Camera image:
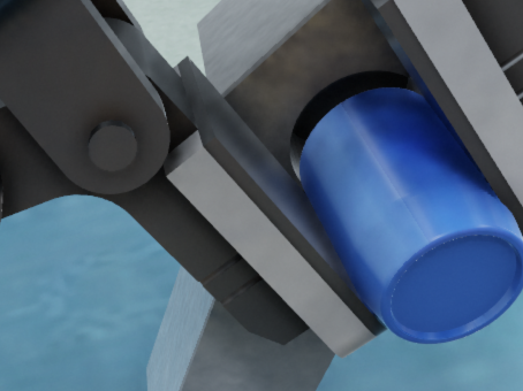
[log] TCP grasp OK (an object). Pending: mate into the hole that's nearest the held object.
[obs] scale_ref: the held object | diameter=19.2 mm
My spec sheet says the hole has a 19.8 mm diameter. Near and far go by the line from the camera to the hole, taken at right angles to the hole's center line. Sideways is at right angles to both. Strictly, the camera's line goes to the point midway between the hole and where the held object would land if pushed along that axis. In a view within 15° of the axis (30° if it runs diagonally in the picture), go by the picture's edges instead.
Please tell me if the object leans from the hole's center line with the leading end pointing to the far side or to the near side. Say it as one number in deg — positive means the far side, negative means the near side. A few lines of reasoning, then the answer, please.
If it were straight, the object would be seen about 32° from end-on
It's seen about 39° from end-on
Its rear end leans 39 - 32 = 7° to the far side, so its leading end points to the near side
So: -7
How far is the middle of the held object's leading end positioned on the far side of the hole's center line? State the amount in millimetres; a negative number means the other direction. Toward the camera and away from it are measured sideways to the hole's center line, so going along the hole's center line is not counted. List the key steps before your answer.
Leading end at [369, 152], hole at [363, 140]
Gap along the axis ≈ 4.0 mm
Pushed straight in, it lands at [363, 138]
Its miss has a component of 1.7 px to the near side
Scale that way ≈ 6.35 px/mm
Offset = 1.7 / 6.35 = 0.3 mm
So: -0.3
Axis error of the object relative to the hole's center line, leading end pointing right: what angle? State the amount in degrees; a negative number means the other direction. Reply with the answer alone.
-6
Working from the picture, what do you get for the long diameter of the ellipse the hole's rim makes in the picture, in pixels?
155 px
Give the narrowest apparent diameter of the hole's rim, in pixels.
125 px
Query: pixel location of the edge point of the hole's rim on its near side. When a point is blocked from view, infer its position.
[338, 79]
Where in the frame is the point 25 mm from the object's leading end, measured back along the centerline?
[442, 268]
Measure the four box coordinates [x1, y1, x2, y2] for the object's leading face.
[298, 85, 440, 213]
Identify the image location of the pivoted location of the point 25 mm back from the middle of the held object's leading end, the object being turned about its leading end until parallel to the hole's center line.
[413, 260]
